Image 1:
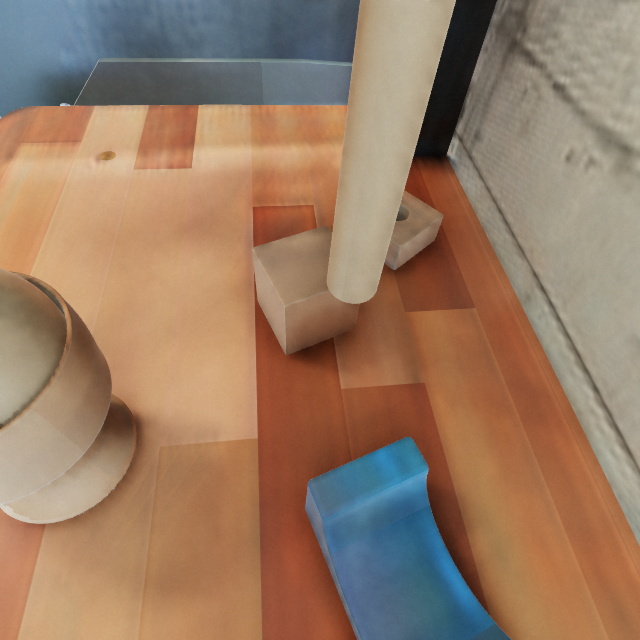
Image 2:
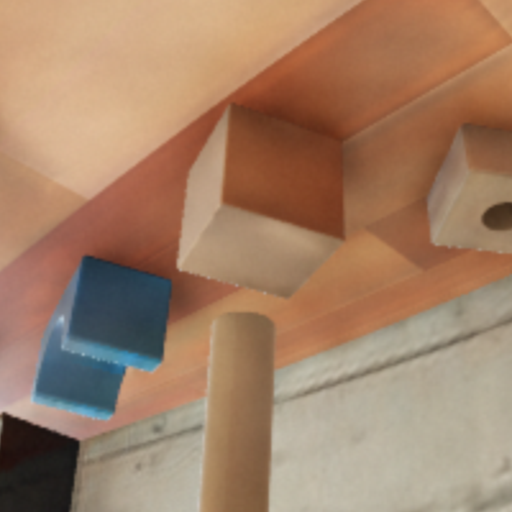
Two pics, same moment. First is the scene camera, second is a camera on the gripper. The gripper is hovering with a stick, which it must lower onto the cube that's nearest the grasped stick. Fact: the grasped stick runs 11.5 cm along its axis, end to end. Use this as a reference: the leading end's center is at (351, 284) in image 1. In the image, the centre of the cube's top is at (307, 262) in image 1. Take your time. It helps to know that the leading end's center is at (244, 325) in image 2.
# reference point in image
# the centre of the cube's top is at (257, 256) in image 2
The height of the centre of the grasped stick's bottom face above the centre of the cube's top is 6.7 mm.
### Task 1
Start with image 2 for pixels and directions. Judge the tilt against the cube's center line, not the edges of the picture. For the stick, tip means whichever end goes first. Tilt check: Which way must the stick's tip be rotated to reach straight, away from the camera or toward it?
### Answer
The tip must be rotated 1.7° away from the camera.
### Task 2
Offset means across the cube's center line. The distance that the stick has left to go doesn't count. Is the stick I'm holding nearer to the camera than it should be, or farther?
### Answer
It's farther than it should be.
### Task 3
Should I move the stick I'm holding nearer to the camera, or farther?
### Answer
I should move it nearer.
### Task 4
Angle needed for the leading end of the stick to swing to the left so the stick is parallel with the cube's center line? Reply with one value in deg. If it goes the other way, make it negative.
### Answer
-1.0
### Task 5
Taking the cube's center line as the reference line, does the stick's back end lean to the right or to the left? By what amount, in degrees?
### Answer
1.0° right
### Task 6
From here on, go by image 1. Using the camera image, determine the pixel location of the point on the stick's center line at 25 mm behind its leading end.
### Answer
(365, 221)
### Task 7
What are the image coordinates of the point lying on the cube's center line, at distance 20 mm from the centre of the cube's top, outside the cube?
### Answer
(309, 215)
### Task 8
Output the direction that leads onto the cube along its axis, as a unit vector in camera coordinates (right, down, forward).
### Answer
[-0.05, 0.58, 0.81]
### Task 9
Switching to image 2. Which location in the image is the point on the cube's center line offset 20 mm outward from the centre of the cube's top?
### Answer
(253, 335)
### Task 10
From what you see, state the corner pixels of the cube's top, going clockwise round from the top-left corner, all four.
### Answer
(220, 202), (346, 241), (288, 300), (175, 270)
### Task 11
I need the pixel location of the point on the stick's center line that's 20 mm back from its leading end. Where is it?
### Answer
(240, 402)
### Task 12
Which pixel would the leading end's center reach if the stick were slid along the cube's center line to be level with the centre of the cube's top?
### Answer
(245, 301)
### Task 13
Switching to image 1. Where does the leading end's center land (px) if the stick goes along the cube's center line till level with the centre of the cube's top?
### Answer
(349, 298)
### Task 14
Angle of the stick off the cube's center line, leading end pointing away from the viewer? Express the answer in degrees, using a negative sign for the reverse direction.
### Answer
0.2
